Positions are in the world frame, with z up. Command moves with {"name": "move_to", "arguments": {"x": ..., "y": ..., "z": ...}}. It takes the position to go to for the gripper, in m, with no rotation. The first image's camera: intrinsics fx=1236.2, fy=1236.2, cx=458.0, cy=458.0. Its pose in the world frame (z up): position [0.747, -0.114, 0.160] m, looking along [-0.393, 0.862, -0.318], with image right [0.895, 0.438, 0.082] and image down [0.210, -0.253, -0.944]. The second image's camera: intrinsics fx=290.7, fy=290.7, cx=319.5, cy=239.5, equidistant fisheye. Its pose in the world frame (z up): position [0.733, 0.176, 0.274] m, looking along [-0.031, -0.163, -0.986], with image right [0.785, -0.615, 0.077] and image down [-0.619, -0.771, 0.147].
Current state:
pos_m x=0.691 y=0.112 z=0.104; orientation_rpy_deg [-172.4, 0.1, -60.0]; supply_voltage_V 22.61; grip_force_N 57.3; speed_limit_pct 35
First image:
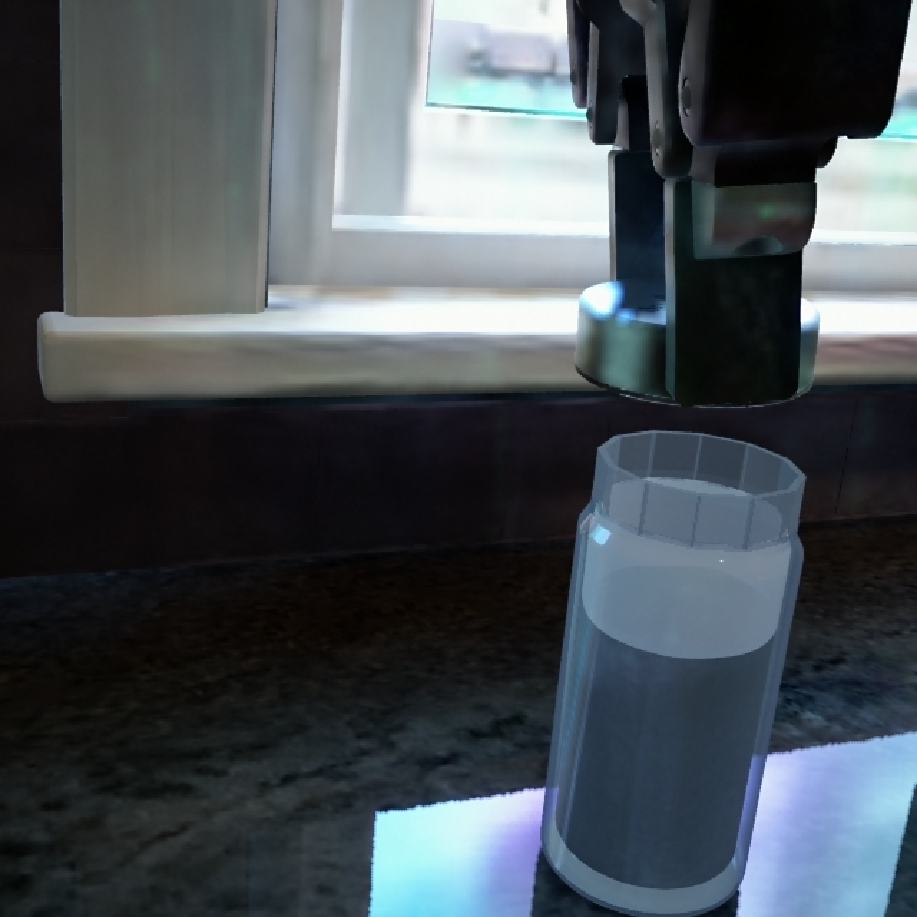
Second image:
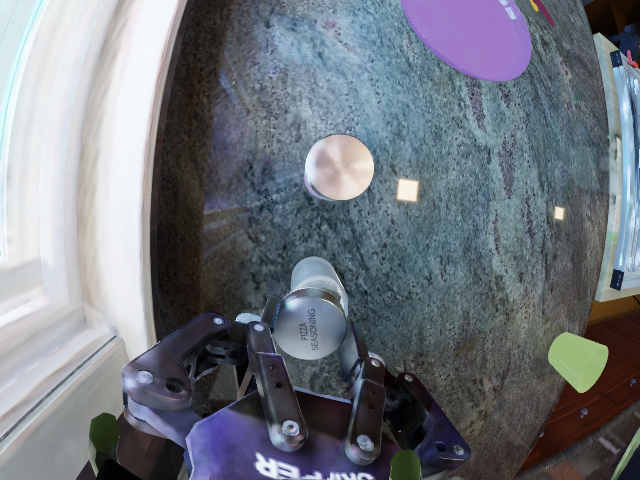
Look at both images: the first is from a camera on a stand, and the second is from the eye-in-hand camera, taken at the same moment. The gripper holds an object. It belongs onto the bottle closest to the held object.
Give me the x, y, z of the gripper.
x=0.691 y=0.112 z=0.104
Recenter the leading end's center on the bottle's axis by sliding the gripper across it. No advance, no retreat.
{"name": "move_to", "arguments": {"x": 0.697, "y": 0.106, "z": 0.104}}
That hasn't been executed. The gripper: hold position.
{"name": "move_to", "arguments": {"x": 0.691, "y": 0.112, "z": 0.104}}
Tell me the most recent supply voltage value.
22.61 V
